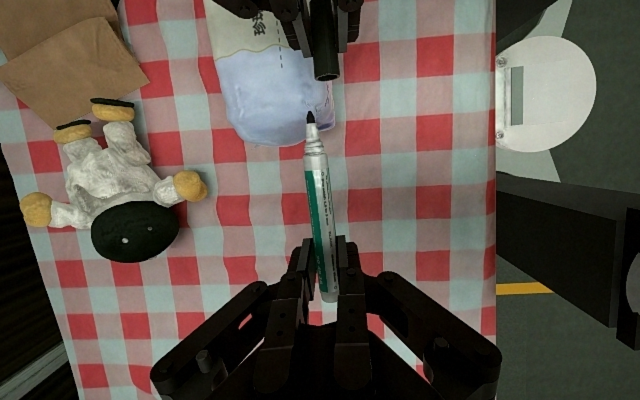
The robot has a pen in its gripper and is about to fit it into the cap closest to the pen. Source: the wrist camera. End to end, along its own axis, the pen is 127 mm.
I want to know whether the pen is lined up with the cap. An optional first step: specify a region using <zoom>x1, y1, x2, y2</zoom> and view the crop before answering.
<zoom>260, 50, 380, 170</zoom>
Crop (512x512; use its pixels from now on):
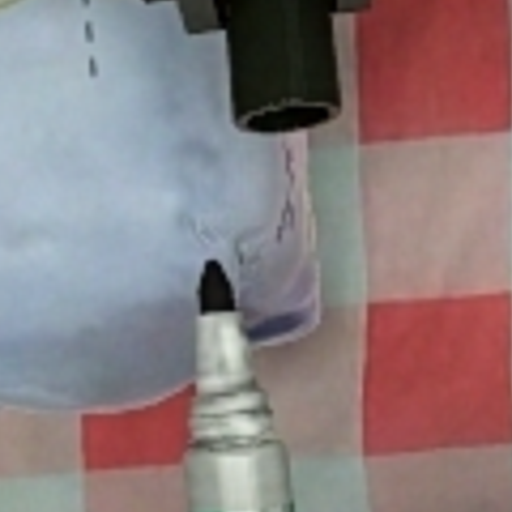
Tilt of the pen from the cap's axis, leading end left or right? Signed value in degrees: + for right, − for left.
0
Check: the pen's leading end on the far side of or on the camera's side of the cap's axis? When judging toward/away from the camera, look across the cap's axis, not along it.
camera's side
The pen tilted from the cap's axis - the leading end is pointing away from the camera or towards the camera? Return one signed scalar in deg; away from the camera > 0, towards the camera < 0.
-2
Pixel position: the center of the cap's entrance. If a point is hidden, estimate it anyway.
(288, 119)
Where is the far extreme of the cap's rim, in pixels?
(287, 130)
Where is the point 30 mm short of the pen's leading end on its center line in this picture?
(236, 470)
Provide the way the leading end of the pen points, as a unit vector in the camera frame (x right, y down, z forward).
[-0.12, -0.97, -0.21]
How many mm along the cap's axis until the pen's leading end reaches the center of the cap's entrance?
20 mm
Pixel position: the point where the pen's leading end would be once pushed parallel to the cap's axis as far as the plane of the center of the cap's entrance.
(195, 111)
